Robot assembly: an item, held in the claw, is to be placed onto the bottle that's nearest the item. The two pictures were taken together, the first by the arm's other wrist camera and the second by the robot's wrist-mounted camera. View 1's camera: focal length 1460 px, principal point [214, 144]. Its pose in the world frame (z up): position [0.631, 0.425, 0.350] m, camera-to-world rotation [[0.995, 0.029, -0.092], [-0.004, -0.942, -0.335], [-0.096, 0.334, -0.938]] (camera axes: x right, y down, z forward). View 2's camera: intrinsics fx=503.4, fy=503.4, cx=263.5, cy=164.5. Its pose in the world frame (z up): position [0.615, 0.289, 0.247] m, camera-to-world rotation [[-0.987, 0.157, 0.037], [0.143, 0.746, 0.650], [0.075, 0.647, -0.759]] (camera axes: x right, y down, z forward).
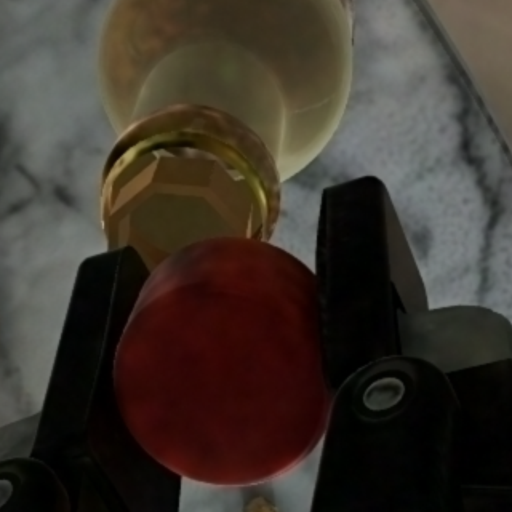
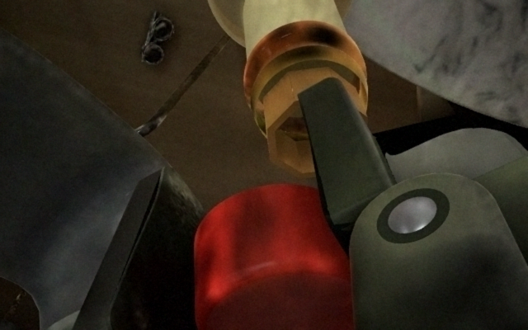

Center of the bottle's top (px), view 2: [317, 140]

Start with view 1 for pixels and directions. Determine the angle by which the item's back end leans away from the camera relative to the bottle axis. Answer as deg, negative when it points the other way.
-1

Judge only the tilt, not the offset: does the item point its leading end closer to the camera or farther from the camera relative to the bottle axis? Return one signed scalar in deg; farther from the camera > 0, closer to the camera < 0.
1
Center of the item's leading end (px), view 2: [276, 242]

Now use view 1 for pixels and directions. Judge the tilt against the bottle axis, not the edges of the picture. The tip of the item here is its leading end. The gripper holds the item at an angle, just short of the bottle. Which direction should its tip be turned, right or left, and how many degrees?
Left, 2 degrees

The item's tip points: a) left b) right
b
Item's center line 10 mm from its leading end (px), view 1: [226, 373]
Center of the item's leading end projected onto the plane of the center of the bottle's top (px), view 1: [251, 254]
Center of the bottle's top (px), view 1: [176, 248]
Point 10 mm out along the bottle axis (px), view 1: [166, 280]
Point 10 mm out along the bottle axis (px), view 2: [327, 176]
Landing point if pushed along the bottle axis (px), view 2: [264, 147]
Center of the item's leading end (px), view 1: [236, 334]
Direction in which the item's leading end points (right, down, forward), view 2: [-0.11, -0.66, 0.74]
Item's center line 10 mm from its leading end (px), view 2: [285, 299]
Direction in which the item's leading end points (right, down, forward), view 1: [0.12, -0.31, 0.94]

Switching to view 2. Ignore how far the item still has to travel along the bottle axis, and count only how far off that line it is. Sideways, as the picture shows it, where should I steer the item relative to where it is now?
Further right

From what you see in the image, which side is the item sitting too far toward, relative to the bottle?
The left
